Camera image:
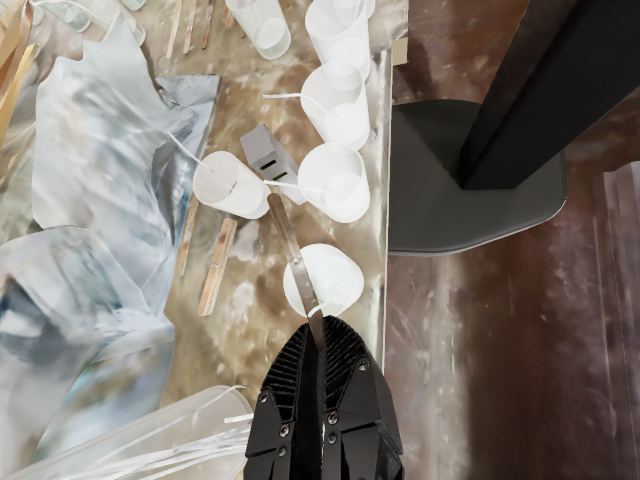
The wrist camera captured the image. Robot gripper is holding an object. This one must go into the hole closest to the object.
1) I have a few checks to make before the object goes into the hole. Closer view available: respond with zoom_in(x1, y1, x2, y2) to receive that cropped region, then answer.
zoom_in(200, 140, 320, 260)
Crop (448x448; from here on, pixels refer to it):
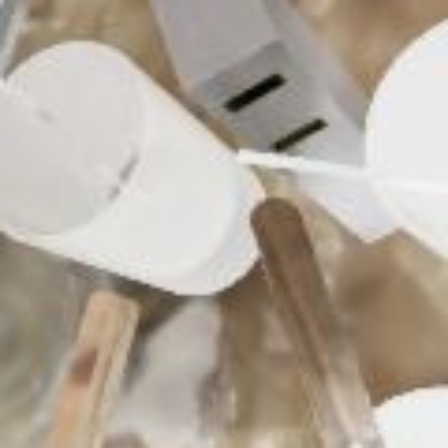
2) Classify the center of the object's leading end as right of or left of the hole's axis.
Left
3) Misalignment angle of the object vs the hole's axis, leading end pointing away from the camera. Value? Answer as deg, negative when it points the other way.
1
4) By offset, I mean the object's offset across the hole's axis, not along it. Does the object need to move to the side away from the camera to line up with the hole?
No
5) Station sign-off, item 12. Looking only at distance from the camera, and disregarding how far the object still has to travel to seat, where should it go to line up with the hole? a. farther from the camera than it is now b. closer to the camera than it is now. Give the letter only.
b
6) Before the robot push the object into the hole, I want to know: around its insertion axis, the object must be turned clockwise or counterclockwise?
Counterclockwise
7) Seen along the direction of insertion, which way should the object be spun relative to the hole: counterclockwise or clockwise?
It should be spun counterclockwise.
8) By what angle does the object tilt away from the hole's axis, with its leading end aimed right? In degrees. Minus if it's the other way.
1
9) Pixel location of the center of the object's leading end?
(268,199)
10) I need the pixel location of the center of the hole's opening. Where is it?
(254,93)
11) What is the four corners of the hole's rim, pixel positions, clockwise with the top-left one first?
(224,103), (275,73), (284,83), (234,112)
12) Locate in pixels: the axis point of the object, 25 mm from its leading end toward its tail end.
(303,301)
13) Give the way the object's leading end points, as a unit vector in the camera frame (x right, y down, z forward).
[-0.35, -0.89, 0.29]
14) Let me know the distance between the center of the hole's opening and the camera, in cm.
21.1 cm
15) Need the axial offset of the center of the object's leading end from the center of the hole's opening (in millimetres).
23.2
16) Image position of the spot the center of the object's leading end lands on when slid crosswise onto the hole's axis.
(288,182)
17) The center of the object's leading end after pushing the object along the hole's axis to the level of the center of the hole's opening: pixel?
(235,112)
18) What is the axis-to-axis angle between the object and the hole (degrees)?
1
